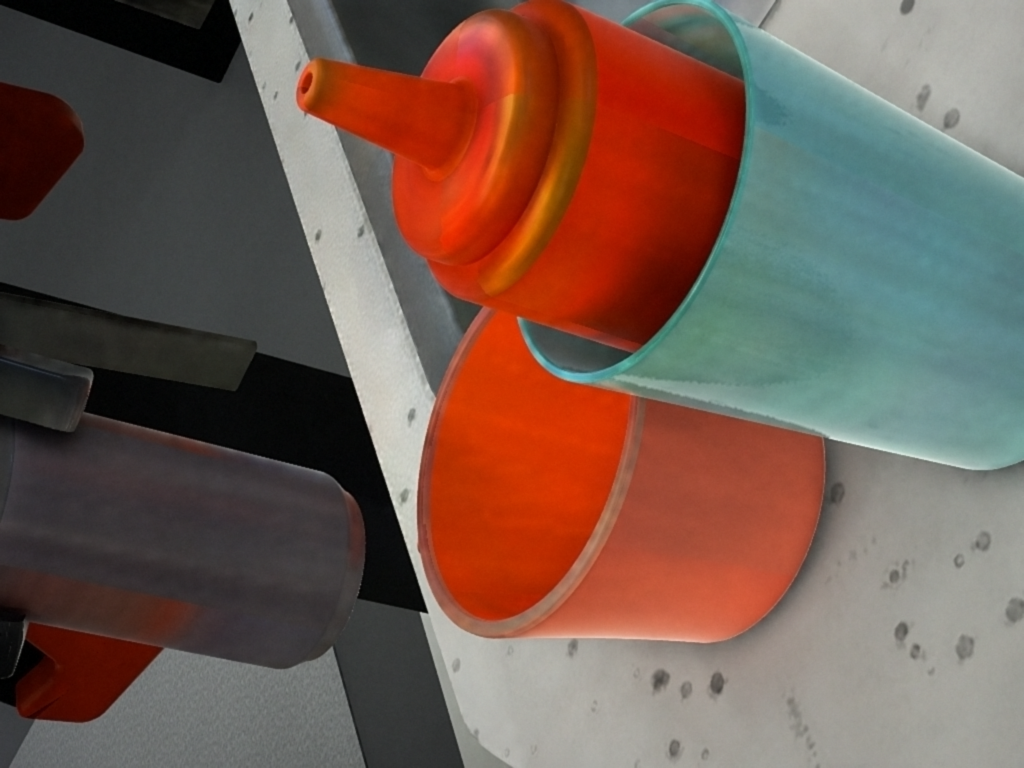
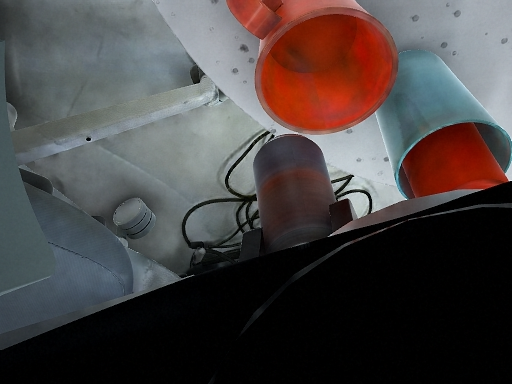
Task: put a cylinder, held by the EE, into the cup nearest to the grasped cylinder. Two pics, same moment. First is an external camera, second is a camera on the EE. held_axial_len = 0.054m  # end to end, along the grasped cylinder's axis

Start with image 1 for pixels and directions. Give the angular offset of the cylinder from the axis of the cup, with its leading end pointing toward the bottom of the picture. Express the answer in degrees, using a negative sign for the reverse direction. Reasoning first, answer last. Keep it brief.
Leading end at (322, 574)
30 mm back along its center line: (119, 530)
If it were straight, that would be at (119, 528)
The difference has a component of 1.8 px toward the bottom of the picture
At about 7.77 px/mm, that's 1.8 / 7.77 = 0.2 mm
Its back end leans asin(0.2 / 30) = 0° that way
So: 0

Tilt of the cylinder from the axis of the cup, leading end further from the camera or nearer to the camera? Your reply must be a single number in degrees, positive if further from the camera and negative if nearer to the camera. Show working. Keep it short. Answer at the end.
Leading end at (322, 574)
30 mm back along its center line: (119, 530)
If it were straight, that would be at (119, 528)
The difference has a component of 0.2 px nearer to the camera
At about 2.76 px/mm, that's 0.2 / 2.76 = 0.1 mm
Its back end leans asin(0.1 / 30) = 0° that way
So: 0

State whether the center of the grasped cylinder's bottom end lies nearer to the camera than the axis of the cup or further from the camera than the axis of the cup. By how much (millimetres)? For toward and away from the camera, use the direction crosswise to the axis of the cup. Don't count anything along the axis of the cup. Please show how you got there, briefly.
Image 1: leading end at (322, 574), cup at (518, 440)
Image 2: leading end at (287, 158), cup at (327, 77)
Let g be the gap along the axis, d the offset away from image 1's camera, and s the offset downward in image 1
s ≈ 25.4 mm
In image 1 it looks 20.9 mm out along the axis: 0.86 g + 0.51 d - 0.03 s = 20.9
In image 2 it looks 23.4 mm out along the axis: 0.56 g - 0.82 d + 0.11 s = 23.4
Solving: g = 28.5 mm, d = -5.6 mm
So: 5.6 mm nearer
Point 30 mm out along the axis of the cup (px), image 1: (341, 390)
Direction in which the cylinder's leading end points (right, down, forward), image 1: [0.83, 0.24, 0.50]
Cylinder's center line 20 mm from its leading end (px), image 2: (294, 193)
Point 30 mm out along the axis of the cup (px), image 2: (342, 120)
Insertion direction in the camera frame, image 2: [-0.10, -0.67, 0.73]
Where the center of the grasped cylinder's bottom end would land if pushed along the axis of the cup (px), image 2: (277, 115)
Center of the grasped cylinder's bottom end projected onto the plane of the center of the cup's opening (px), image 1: (495, 614)
